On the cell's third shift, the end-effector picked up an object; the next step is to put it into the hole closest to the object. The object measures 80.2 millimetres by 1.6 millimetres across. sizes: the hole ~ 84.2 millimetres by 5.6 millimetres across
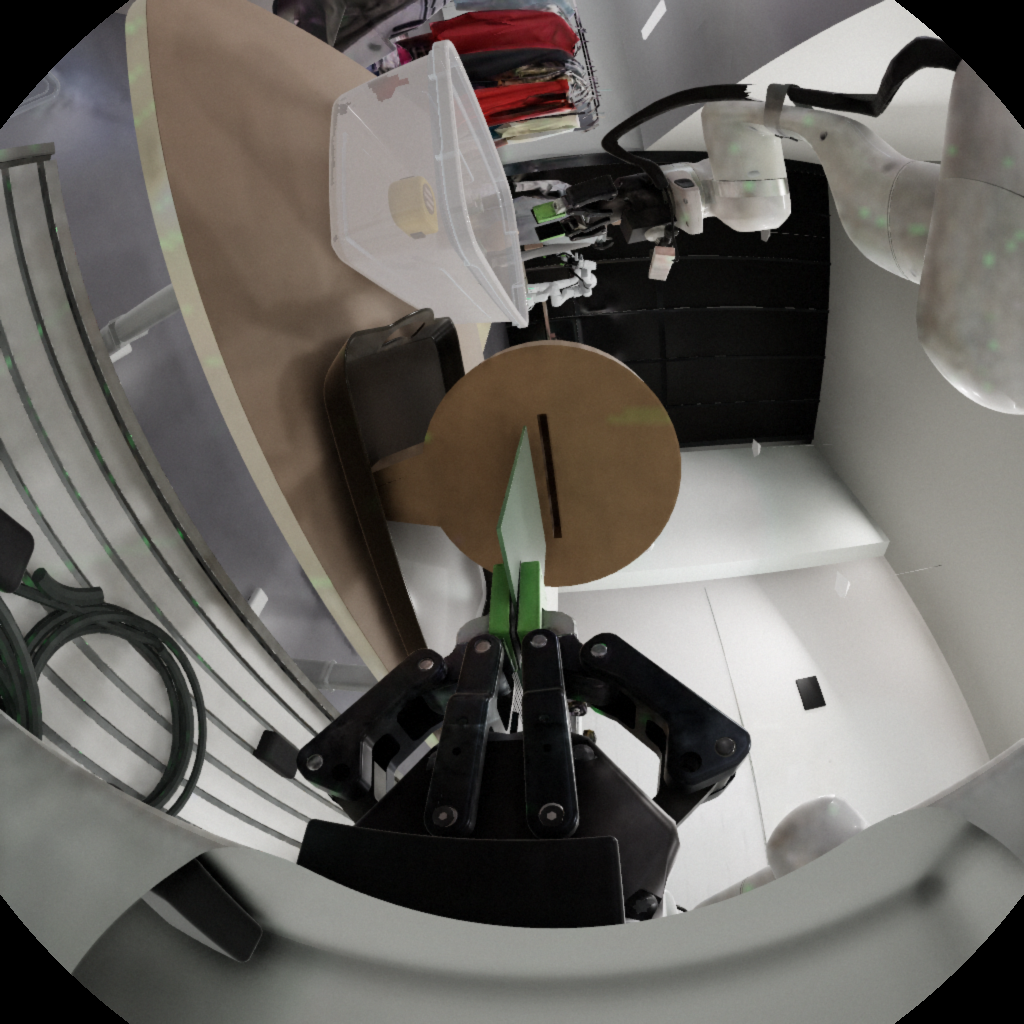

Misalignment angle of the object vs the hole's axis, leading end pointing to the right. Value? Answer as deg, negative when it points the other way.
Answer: -1.0

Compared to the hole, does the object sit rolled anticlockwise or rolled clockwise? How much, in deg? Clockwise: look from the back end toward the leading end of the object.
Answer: 1.0° anticlockwise

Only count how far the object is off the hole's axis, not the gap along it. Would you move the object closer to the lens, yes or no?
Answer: Yes

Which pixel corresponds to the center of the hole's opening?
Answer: (550, 479)

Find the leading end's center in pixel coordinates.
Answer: (535, 489)

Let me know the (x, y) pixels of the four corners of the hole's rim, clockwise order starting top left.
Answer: (536, 414), (546, 413), (562, 537), (553, 538)

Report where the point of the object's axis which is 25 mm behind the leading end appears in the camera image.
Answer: (533, 507)

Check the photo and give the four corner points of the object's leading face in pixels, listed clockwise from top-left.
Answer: (523, 425), (526, 425), (545, 545), (543, 545)

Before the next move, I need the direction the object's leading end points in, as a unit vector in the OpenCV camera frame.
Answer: [0.10, -0.45, 0.89]

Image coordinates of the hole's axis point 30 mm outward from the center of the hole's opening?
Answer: (548, 500)

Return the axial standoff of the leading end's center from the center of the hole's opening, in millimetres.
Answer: 11.0

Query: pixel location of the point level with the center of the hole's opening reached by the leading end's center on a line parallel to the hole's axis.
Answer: (536, 482)

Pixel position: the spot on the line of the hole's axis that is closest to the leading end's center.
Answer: (549, 486)

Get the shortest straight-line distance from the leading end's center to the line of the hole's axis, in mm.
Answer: 8.8
